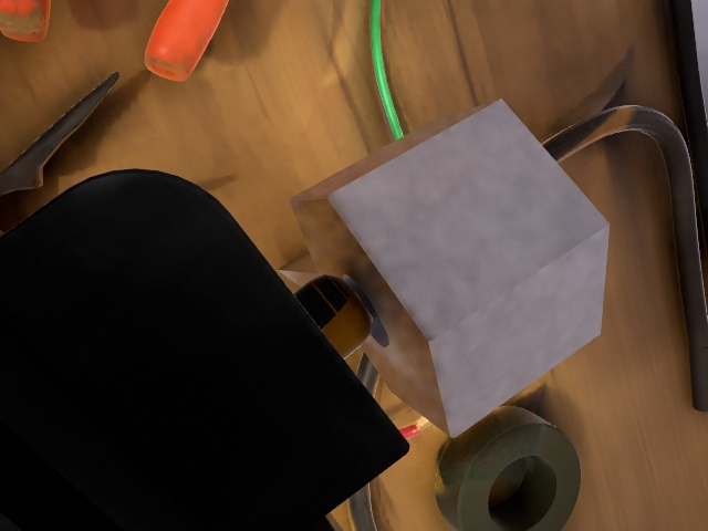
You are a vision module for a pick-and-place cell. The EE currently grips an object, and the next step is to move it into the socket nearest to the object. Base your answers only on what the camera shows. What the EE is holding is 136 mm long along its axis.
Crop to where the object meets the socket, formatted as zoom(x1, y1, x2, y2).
zoom(220, 180, 450, 410)
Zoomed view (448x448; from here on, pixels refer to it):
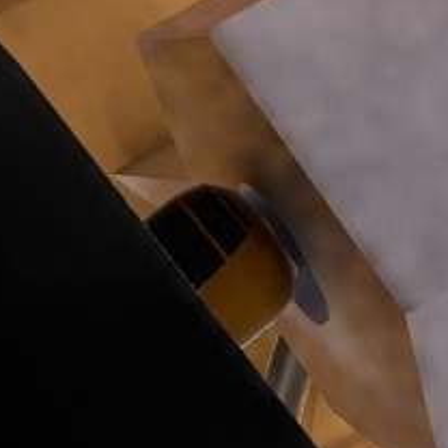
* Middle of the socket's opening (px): x=281, y=255
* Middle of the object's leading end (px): x=269, y=225
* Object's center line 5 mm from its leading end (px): x=229, y=256
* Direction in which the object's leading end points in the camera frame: [0.78, -0.61, 0.11]
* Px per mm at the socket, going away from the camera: 2.1
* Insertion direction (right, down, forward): [0.83, -0.50, 0.24]
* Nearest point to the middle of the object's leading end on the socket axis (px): x=276, y=258
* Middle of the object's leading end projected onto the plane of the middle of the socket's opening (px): x=273, y=222
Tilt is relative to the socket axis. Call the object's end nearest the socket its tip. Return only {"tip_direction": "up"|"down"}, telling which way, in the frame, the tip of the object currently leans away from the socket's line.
{"tip_direction": "up"}
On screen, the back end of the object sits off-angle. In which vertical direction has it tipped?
Down
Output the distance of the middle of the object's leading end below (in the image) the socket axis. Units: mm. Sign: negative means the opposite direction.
-3
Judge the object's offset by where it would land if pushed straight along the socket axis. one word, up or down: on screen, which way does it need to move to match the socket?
down
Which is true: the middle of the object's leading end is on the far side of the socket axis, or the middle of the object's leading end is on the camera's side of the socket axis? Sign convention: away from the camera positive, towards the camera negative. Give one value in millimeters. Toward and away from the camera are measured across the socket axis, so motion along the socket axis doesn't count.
-5
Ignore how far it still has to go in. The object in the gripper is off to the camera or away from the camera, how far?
To the camera, 5 mm.
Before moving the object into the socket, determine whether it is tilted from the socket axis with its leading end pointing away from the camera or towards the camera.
Towards
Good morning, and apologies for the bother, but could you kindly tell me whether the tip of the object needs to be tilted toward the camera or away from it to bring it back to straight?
Away
